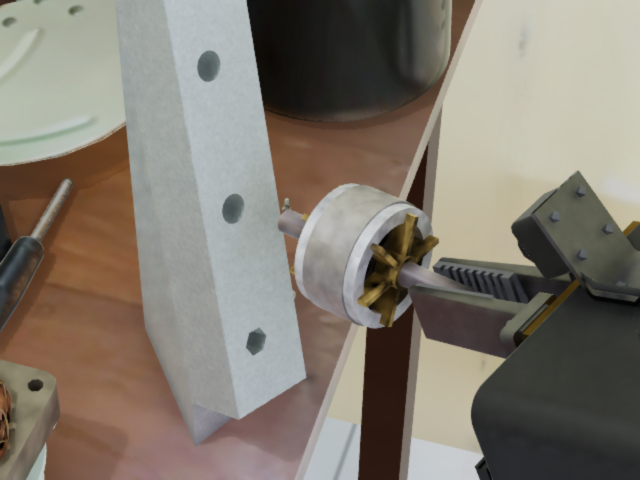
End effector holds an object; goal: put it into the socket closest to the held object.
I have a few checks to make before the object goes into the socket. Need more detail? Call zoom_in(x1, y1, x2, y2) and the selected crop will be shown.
zoom_in(190, 120, 380, 310)
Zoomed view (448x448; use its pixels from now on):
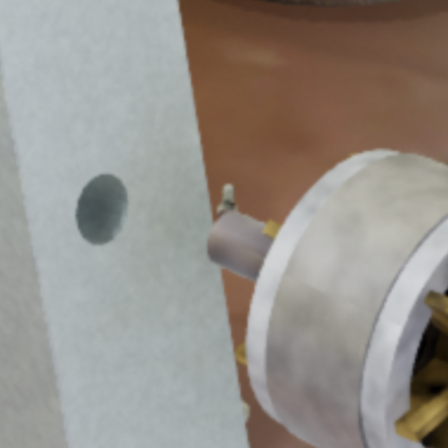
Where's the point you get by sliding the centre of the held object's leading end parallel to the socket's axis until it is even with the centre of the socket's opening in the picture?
[110, 210]
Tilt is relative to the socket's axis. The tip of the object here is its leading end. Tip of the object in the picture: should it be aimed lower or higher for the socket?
lower
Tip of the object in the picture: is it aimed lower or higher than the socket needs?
higher
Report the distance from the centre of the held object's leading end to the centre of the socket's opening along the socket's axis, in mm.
29.2
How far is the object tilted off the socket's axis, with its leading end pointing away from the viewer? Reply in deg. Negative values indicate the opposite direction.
-7
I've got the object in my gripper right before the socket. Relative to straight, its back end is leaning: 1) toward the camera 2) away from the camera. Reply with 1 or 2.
2
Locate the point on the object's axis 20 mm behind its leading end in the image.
[312, 275]
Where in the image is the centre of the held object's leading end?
[225, 237]
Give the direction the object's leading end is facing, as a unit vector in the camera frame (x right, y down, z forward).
[-0.76, -0.33, 0.56]
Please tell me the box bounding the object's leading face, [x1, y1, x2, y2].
[207, 211, 244, 264]
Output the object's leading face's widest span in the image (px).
57
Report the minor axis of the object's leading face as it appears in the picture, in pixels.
33
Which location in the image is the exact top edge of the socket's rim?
[110, 173]
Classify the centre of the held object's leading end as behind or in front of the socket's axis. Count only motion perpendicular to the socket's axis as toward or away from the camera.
Behind
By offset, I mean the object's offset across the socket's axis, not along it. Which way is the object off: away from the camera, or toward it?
away
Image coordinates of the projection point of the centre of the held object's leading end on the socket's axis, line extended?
[217, 236]
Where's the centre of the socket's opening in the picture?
[102, 209]
